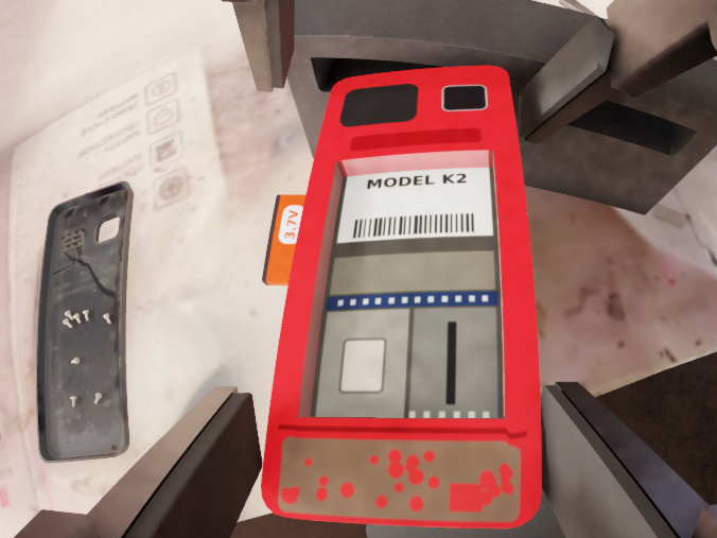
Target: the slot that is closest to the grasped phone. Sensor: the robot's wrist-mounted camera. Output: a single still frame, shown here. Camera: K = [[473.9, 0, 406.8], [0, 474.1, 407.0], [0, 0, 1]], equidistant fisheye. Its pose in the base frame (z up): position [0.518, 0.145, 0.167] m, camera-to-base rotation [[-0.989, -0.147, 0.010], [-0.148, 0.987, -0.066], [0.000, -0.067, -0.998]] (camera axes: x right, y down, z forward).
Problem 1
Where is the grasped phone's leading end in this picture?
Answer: [421, 86]
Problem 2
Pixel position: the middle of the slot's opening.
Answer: [395, 79]
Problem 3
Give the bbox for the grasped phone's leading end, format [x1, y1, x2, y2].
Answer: [339, 65, 502, 110]
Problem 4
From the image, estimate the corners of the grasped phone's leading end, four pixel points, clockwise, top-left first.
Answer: [339, 78], [501, 65], [502, 99], [349, 110]
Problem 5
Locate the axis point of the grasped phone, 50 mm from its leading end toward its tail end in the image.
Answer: [414, 219]
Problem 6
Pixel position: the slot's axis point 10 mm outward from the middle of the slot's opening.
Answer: [390, 102]
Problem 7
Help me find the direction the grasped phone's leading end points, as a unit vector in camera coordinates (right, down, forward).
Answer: [0.05, -0.96, 0.27]
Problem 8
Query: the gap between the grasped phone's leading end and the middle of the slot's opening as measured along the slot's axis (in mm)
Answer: 11.2 mm
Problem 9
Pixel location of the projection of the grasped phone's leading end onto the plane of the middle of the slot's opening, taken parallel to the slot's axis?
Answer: [426, 60]
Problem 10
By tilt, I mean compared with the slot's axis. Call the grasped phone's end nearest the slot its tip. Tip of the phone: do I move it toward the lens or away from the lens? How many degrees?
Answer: Toward the lens, 13°
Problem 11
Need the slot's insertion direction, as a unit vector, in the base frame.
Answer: [0.00, -1.00, 0.00]
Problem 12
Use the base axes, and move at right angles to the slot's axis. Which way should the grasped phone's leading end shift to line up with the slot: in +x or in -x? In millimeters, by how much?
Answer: +x, 9.3 mm
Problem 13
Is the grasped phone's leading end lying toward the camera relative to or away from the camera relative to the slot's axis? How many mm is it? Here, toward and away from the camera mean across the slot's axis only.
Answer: toward, 11.3 mm
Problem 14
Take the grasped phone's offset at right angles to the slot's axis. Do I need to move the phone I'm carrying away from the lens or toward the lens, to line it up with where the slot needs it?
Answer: I need to move it away from the lens.
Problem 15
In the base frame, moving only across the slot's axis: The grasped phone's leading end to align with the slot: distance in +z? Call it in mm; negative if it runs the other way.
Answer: -10.1
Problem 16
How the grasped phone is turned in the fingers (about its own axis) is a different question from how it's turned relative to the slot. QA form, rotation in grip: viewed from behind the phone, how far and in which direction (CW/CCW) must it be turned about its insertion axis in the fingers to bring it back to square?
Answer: 10° CW
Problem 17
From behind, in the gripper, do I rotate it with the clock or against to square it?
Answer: with
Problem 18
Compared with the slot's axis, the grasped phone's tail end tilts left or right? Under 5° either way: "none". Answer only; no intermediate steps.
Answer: none
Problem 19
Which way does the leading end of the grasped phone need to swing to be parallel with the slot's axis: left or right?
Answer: right
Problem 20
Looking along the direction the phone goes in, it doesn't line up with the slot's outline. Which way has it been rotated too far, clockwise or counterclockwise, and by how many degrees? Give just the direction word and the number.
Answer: counterclockwise 10
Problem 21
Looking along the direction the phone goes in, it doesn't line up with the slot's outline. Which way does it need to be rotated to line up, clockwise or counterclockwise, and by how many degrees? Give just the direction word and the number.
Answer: clockwise 10
